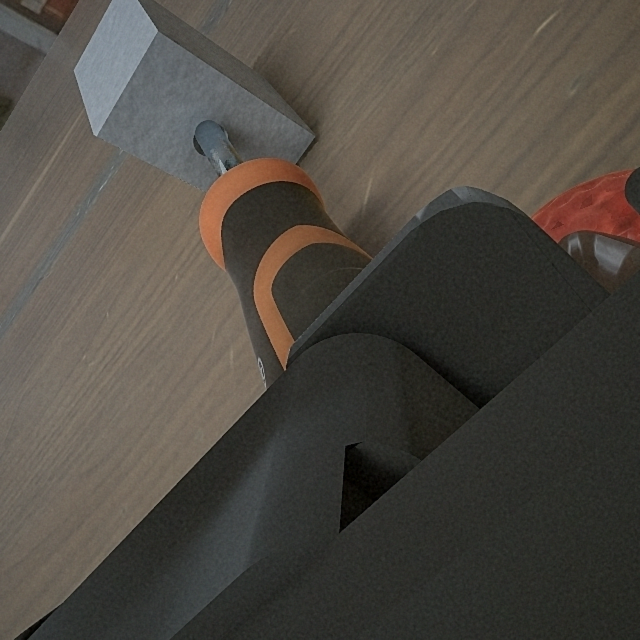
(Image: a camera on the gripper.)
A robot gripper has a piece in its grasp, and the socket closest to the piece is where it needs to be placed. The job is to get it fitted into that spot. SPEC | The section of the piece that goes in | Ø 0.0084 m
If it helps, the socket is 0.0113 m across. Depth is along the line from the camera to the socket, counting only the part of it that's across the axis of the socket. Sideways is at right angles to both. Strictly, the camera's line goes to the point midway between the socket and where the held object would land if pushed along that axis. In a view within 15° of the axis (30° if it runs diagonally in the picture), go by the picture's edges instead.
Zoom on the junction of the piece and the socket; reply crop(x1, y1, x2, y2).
crop(150, 80, 260, 190)
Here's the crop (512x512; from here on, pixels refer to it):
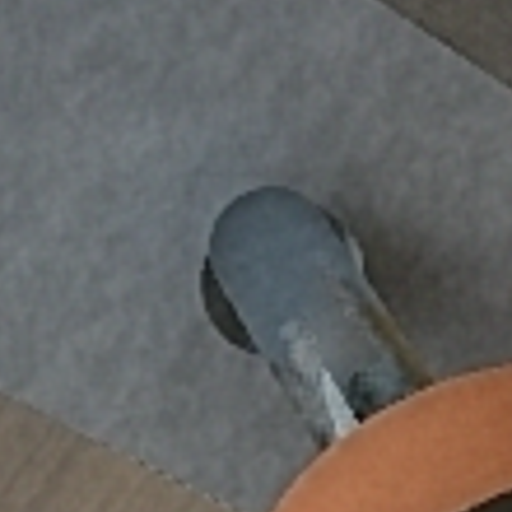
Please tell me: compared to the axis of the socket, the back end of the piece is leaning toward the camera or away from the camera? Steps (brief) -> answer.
Leading end at (268, 244)
30 mm back along its center line: (401, 456)
If it were straight, that would be at (393, 447)
The difference has a component of 12.4 px away from the camera
At about 14.62 px/mm, that's 12.4 / 14.62 = 0.8 mm
Its back end leans asin(0.8 / 30) = 2° that way, so its leading end points toward the camera
=> away
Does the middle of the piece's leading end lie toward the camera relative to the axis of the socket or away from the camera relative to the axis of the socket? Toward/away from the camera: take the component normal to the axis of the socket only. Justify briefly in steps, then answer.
Leading end at (268, 244), socket at (283, 280)
Gap along the axis ≈ 1.4 mm
Pushed straight in, it lands at (263, 236)
Its miss has a component of 48.3 px toward the camera
Scale that way ≈ 13.79 px/mm
Offset = 48.3 / 13.79 = 3.5 mm
=> toward
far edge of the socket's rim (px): (322, 345)
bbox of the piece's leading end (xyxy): [207, 185, 328, 302]
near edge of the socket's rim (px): (241, 213)
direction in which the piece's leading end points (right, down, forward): [-0.39, -0.63, 0.68]
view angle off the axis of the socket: 28 deg
